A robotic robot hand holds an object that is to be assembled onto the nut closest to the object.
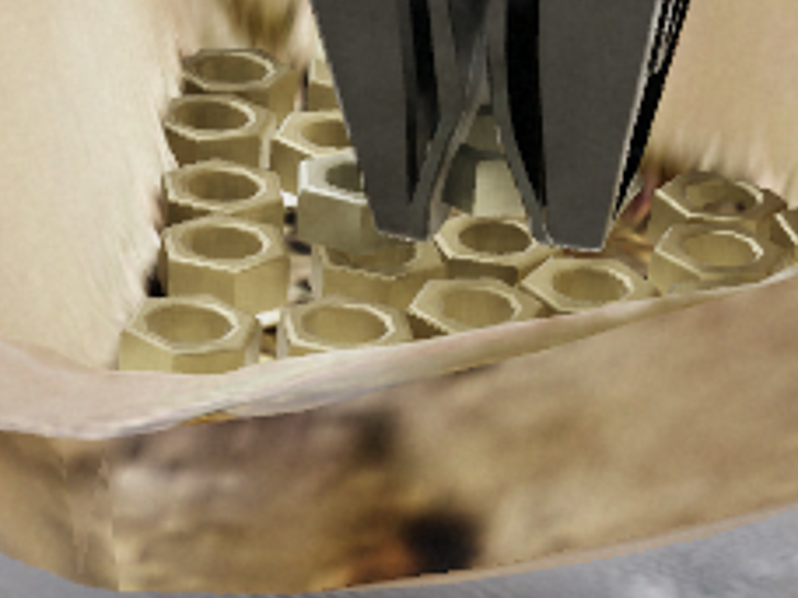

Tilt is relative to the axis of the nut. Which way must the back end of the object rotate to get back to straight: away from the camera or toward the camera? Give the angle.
Away from the camera, 3°
